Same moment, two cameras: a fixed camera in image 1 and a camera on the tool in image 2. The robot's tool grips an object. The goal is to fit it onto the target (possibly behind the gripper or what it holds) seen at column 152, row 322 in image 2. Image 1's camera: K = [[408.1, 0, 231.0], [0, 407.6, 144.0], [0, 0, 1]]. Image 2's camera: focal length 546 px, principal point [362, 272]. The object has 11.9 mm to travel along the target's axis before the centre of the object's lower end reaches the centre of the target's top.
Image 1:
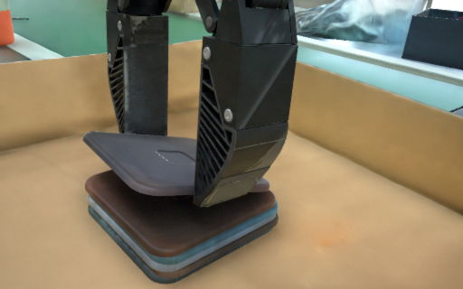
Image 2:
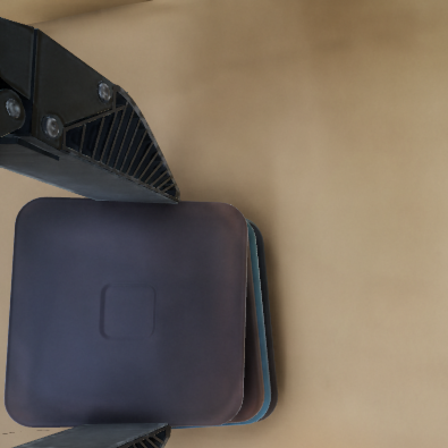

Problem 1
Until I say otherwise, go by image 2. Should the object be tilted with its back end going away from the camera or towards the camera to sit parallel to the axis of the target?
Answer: Away

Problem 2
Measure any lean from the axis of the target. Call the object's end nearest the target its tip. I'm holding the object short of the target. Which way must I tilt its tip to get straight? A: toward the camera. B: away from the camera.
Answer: A

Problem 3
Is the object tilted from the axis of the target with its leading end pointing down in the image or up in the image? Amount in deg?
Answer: 1.8° down

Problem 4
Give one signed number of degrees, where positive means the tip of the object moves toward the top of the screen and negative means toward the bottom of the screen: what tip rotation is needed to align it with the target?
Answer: 1.8

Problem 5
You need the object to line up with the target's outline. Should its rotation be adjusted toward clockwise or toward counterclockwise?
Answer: It should be adjusted toward counterclockwise.
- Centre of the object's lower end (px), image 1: [175, 162]
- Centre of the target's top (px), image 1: [180, 186]
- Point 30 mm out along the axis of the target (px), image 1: [182, 133]
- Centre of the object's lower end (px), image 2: [131, 311]
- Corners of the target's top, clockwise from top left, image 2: [48, 231], [242, 204], [263, 421], [66, 435]
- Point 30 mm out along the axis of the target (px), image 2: [98, 330]
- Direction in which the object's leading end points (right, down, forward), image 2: [-0.10, 0.08, 0.99]
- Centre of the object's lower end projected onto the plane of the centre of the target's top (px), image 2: [150, 309]
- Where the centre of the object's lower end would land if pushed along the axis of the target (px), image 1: [175, 183]

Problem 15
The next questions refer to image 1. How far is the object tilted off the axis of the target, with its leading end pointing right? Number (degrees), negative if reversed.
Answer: -10.9

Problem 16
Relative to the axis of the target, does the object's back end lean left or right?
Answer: Right
